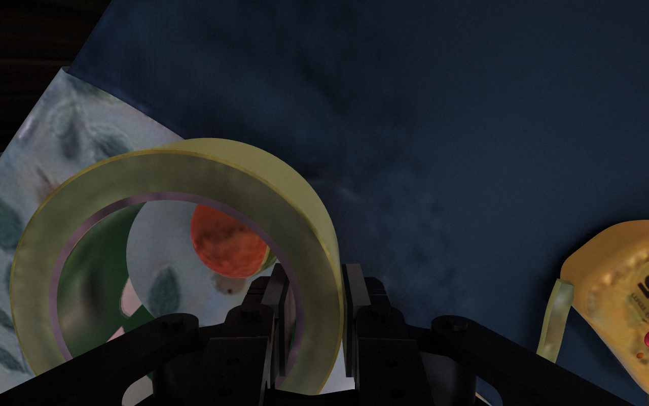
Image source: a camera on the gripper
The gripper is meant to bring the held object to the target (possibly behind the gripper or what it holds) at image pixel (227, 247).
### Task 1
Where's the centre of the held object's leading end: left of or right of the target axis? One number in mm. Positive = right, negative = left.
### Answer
0.0
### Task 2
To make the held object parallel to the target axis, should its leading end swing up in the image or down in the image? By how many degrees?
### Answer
Up, 4 deg
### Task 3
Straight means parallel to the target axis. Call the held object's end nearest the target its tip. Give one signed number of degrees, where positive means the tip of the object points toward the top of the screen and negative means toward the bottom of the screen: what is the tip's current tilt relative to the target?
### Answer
-4
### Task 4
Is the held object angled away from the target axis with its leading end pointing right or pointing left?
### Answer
Left
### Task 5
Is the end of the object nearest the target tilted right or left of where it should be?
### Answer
left
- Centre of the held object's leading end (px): (215, 263)
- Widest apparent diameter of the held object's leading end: 251 px
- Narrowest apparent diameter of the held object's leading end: 232 px
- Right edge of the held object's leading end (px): (339, 263)
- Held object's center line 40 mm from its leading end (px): (184, 306)
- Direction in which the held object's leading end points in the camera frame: [0.01, -0.22, 0.98]
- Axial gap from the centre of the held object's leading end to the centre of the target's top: 17.7 mm
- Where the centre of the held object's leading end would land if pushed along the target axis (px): (227, 247)
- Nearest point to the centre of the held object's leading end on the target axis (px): (215, 263)
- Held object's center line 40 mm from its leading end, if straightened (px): (178, 313)
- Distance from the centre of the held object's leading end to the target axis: 0.0 mm
